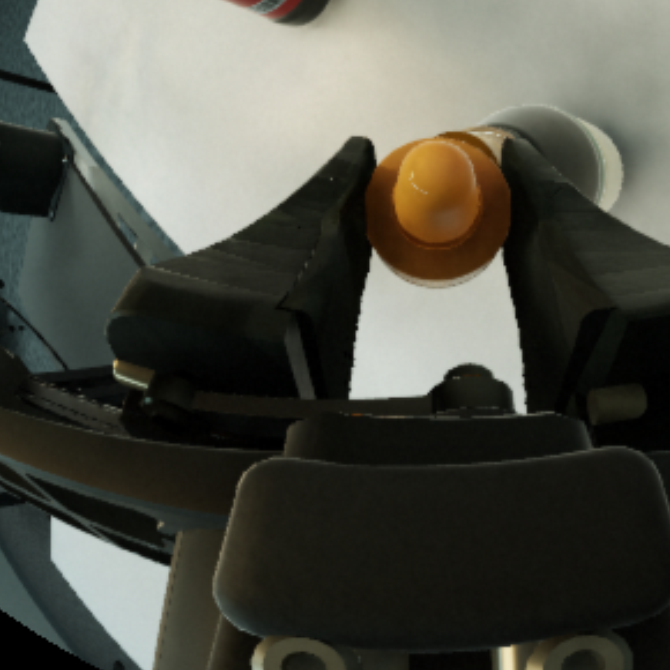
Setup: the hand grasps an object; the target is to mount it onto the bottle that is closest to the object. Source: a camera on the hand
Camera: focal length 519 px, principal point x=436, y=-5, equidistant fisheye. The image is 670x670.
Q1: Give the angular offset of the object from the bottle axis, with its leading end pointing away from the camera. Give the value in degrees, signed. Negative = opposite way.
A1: 27

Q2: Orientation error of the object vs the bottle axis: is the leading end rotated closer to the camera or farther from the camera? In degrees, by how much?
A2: 27 deg farther

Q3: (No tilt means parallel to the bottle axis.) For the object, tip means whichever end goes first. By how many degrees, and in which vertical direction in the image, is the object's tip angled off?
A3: 13° down
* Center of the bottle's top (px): x=453, y=180
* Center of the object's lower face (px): x=437, y=223
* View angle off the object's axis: 10 deg
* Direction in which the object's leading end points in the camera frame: [0.00, 0.58, 0.82]
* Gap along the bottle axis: 11.6 mm
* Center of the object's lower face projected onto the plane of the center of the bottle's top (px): x=457, y=219
